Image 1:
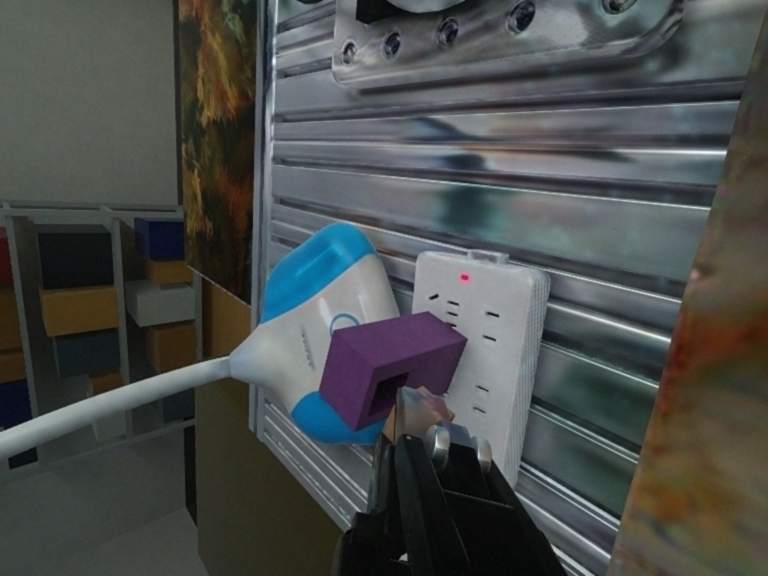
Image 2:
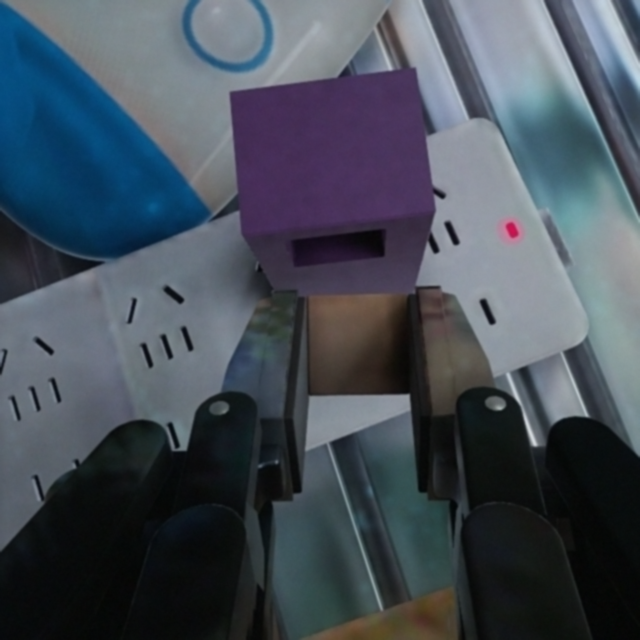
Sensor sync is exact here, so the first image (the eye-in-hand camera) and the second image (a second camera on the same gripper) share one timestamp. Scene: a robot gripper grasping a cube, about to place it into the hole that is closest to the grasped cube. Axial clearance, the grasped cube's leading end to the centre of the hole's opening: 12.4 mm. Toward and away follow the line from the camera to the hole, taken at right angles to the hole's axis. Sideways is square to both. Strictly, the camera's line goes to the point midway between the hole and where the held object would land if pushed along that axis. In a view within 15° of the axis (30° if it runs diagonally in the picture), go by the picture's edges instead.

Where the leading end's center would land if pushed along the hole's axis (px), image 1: [384, 390]

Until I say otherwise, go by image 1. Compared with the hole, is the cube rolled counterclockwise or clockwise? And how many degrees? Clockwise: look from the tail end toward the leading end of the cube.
0°

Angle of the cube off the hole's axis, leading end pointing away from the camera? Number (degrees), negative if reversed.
-8
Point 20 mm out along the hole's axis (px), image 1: [417, 421]
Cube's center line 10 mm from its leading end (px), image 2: [358, 348]
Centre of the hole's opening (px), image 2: [337, 249]
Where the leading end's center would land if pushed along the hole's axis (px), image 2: [350, 242]

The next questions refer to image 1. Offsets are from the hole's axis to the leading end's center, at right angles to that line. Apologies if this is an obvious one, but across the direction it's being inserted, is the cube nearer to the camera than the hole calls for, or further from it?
nearer

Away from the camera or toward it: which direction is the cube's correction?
Away from the camera.
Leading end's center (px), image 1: [402, 408]
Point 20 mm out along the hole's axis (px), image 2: [347, 340]
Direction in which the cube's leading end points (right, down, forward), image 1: [-0.68, -0.53, 0.51]
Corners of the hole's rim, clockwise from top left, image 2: [283, 240], [386, 228], [384, 256], [294, 267]
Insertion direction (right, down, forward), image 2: [-0.10, -0.98, 0.19]
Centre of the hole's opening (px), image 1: [388, 393]
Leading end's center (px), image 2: [357, 299]
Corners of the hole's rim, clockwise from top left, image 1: [378, 381], [409, 371], [398, 404], [367, 417]

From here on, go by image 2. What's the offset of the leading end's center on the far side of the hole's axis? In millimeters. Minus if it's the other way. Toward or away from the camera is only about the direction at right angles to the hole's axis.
-3.8

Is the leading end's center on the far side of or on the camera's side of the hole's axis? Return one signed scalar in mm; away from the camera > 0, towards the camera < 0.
-3.8
